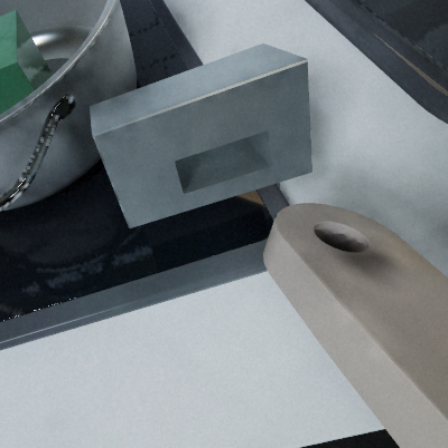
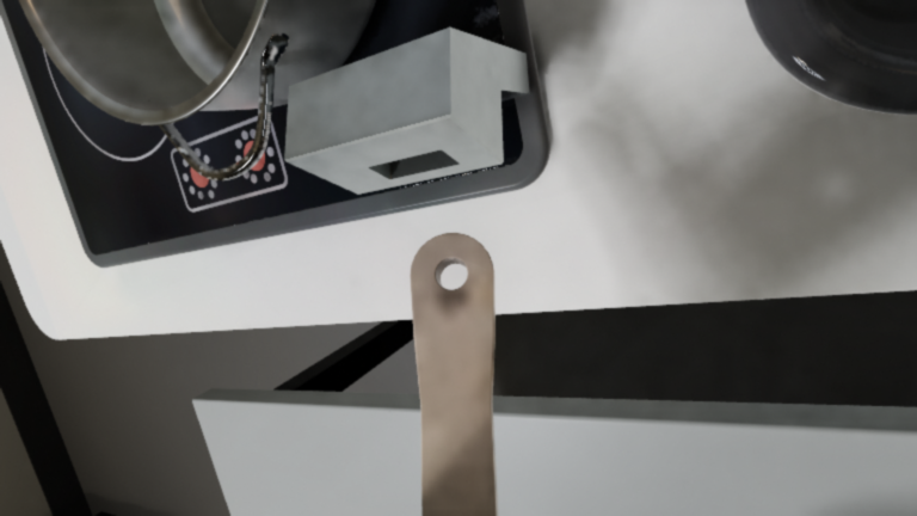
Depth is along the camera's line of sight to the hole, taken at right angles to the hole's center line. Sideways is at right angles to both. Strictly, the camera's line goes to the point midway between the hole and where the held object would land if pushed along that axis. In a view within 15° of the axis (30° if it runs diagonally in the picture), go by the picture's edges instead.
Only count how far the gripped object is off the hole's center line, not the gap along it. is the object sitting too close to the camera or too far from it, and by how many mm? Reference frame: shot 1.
too far from the camera, 8.4 mm
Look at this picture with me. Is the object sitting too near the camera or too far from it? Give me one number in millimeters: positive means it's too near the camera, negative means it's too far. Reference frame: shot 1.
-8.4 mm
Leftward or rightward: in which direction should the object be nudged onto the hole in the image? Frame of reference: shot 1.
Leftward
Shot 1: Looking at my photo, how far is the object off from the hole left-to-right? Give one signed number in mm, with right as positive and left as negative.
+4.2 mm
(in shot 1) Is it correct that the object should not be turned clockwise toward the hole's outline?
Yes
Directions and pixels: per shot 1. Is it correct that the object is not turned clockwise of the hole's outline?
No
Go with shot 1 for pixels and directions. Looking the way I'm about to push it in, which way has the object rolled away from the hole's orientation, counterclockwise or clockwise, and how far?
Clockwise, 21°.
